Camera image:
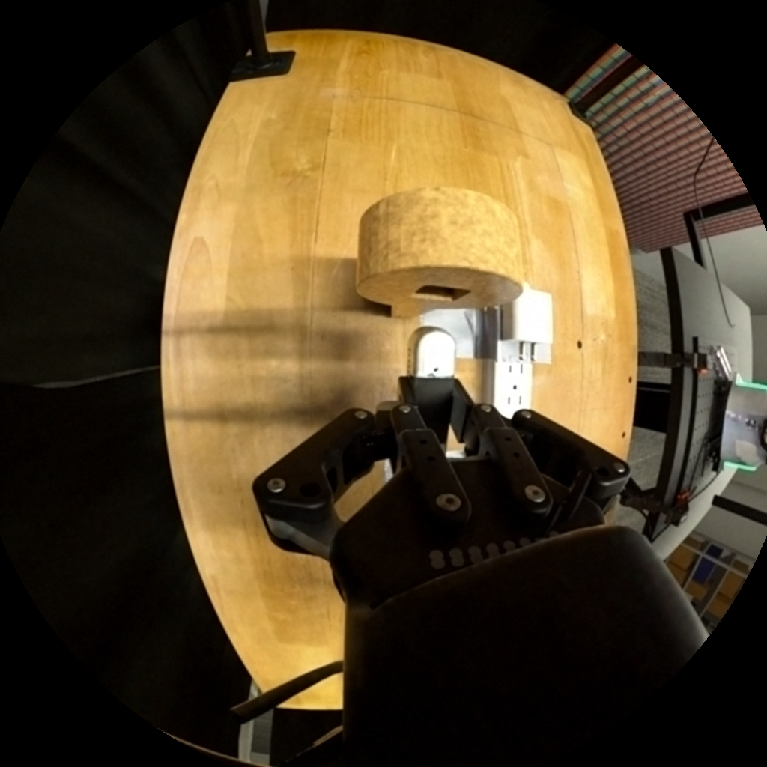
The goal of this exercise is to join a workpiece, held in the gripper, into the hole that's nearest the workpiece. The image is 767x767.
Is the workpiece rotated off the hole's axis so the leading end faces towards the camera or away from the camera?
towards

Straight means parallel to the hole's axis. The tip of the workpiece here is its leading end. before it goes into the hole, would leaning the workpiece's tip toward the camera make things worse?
yes

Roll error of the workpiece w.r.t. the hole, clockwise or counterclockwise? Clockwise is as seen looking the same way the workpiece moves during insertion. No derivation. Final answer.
counterclockwise

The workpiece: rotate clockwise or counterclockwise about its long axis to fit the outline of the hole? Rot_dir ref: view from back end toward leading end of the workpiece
clockwise

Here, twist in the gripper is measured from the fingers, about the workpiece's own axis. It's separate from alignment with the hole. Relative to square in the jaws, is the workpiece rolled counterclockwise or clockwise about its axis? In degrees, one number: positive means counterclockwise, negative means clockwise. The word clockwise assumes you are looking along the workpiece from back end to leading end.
0

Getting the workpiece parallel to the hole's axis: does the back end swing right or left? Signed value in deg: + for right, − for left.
2

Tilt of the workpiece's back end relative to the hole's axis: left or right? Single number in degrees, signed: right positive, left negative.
-2

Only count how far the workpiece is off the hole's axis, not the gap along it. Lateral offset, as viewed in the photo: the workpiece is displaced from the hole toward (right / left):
Left

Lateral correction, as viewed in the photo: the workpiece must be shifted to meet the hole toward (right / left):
Right
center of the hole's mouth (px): [440, 293]
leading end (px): [432, 326]
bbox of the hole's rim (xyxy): [409, 284, 474, 301]
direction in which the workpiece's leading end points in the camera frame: [0.03, -0.97, -0.23]
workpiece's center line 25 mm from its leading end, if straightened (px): [431, 372]
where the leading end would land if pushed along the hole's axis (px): [432, 293]
